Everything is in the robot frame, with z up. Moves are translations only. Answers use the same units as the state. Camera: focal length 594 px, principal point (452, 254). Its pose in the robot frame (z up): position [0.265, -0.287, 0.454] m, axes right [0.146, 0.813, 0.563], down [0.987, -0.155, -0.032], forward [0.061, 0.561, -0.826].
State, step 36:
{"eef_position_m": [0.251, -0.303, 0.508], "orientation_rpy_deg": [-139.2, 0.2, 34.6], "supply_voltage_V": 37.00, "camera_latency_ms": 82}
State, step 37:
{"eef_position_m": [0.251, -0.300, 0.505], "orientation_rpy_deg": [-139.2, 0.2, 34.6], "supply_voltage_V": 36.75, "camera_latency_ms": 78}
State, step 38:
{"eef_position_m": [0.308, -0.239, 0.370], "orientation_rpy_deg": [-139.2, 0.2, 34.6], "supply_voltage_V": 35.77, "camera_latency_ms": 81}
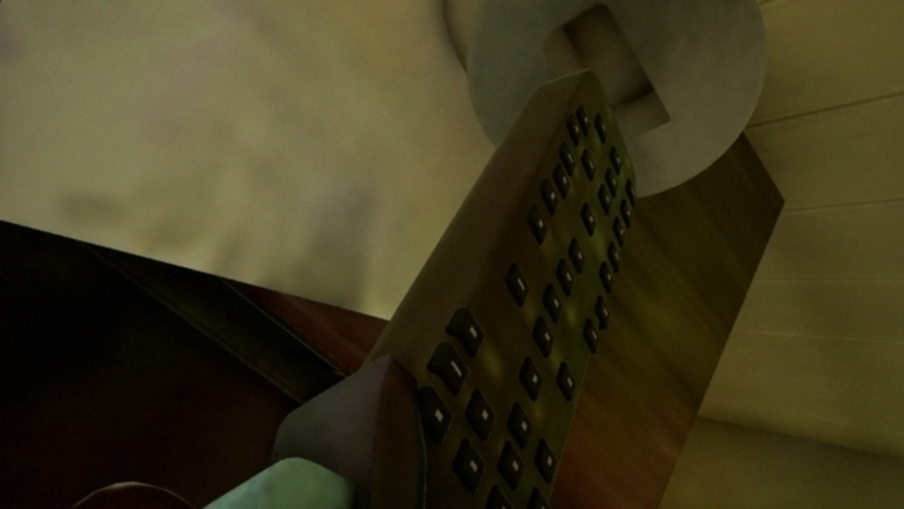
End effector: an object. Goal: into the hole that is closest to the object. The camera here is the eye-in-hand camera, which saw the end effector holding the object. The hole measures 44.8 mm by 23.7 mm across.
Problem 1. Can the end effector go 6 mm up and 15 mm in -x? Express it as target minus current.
[-0.015, 0.000, 0.006]
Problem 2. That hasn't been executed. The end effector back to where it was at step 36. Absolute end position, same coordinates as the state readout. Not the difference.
[0.251, -0.303, 0.508]
